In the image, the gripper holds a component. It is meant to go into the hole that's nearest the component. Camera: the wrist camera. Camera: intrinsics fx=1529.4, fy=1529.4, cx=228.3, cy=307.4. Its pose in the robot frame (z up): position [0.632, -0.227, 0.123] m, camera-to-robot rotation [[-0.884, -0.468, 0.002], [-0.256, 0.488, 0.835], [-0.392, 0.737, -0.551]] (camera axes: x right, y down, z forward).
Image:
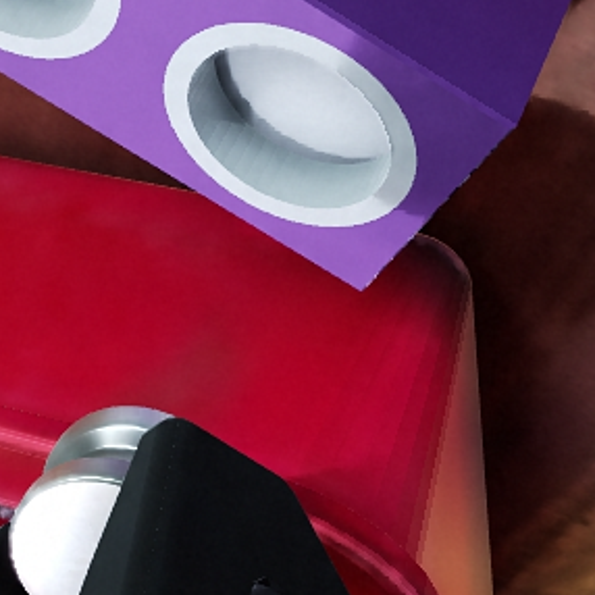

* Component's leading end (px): (145, 488)
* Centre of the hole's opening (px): (287, 130)
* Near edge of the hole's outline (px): (322, 63)
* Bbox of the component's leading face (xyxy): [51, 403, 242, 569]
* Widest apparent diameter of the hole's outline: 219 px
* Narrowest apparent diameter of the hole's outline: 143 px
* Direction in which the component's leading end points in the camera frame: [0.23, -0.46, 0.86]
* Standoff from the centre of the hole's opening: 37.2 mm
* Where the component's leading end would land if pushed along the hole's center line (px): (304, 185)
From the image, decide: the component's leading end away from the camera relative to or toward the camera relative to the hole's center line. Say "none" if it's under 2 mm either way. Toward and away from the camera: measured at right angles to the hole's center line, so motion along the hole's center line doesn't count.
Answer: Away
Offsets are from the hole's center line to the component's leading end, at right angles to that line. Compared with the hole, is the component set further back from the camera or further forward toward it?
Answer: Further back
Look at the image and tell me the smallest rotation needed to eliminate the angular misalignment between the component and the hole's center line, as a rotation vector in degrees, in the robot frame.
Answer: [-25, 1, 0]
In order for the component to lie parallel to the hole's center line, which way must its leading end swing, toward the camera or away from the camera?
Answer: Toward
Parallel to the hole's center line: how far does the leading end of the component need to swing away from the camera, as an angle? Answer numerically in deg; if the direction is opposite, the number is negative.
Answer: -25.5
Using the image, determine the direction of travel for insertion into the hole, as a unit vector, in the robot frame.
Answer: [0.00, 0.00, -1.00]
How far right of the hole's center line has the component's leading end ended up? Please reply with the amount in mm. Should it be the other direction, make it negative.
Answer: +4.0
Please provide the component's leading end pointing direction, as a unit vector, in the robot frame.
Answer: [0.01, 0.43, -0.90]
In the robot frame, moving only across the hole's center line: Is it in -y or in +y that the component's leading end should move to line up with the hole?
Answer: -y
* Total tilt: 25.5°
